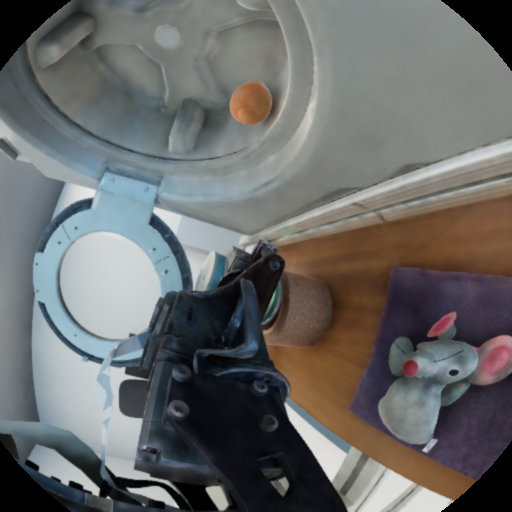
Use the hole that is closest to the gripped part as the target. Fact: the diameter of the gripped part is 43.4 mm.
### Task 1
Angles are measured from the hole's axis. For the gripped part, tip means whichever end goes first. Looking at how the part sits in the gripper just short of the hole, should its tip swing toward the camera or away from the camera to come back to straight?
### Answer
Its tip should swing 3° toward the camera.
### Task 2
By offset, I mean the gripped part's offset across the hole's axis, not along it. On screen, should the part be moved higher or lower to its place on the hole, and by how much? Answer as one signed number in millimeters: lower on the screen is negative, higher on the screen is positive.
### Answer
-5 mm
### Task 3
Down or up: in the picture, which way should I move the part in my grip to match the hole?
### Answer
down
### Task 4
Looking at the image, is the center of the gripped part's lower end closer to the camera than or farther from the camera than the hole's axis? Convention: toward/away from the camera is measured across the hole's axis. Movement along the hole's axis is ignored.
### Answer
Closer
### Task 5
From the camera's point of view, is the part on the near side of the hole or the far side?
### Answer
The near side.
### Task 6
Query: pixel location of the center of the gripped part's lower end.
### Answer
[267, 299]
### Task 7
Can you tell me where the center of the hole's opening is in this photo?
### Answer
[267, 305]
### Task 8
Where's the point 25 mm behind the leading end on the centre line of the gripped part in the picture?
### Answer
[241, 291]
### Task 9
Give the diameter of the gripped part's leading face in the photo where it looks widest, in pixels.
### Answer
51
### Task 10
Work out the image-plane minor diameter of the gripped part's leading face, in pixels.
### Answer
26
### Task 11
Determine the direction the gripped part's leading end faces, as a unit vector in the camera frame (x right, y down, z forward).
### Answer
[0.85, 0.36, 0.39]
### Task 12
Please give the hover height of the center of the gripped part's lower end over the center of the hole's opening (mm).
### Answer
6
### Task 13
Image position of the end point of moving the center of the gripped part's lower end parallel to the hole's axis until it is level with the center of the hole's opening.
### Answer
[273, 301]
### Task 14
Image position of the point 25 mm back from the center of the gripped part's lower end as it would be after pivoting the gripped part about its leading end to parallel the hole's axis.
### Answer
[239, 293]
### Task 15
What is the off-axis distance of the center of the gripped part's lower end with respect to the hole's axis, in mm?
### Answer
10
